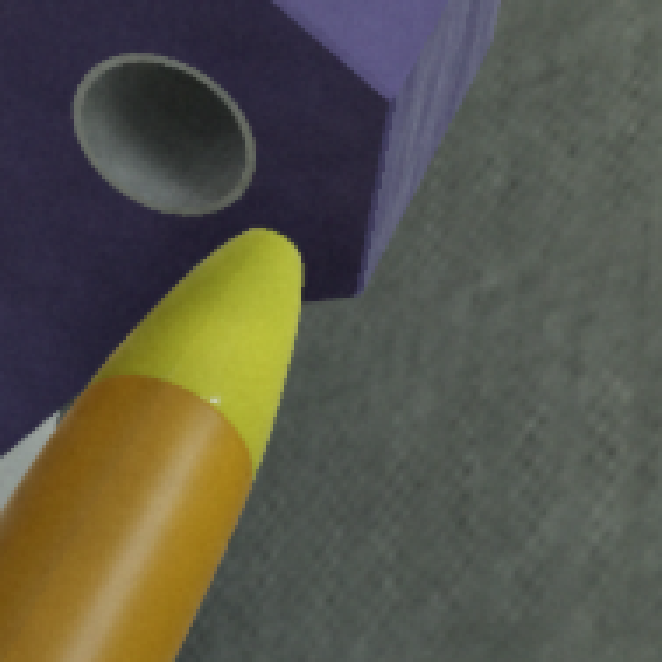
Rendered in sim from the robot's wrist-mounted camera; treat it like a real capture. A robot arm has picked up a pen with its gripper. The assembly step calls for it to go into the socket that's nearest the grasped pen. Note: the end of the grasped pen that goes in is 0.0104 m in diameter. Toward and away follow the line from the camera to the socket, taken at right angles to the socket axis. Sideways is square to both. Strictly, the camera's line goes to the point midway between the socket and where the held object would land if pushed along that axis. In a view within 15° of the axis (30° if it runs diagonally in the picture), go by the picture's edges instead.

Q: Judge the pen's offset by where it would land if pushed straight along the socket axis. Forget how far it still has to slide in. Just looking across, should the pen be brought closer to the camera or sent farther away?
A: farther away
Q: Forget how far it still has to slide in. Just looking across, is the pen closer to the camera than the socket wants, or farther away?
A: closer
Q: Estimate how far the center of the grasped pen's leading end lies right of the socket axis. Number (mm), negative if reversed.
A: 9.3
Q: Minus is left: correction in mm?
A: -9.3 mm
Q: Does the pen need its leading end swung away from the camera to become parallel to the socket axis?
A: yes
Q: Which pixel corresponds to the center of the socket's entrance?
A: (163, 135)
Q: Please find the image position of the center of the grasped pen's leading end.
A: (270, 252)
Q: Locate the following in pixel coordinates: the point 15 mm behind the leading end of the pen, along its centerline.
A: (172, 431)
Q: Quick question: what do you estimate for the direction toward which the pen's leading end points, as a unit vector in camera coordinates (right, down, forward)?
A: [0.37, -0.66, 0.65]
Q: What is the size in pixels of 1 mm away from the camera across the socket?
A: 11.5
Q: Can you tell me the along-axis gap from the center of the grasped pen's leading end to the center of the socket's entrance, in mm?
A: 10.3
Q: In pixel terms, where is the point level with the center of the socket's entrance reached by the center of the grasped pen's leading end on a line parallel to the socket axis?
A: (326, 153)
